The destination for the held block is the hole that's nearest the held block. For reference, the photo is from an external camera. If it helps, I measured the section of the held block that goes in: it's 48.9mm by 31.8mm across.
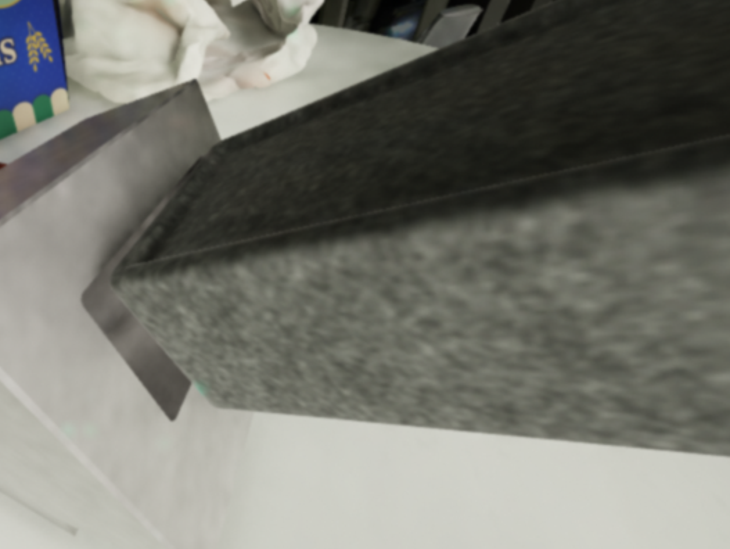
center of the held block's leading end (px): [208, 255]
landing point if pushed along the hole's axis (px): [185, 257]
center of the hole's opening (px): [191, 268]
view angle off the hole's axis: 56°
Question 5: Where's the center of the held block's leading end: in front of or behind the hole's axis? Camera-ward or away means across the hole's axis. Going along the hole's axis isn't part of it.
in front
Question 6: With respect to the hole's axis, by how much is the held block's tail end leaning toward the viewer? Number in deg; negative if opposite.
6
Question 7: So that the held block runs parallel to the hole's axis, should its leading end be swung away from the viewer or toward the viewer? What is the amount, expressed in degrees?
toward, 6°
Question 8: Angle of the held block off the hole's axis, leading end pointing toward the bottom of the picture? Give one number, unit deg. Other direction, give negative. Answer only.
5
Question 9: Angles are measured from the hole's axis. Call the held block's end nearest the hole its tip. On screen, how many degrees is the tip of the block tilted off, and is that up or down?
5°, down
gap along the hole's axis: 6 mm
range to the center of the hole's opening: 8.3 cm
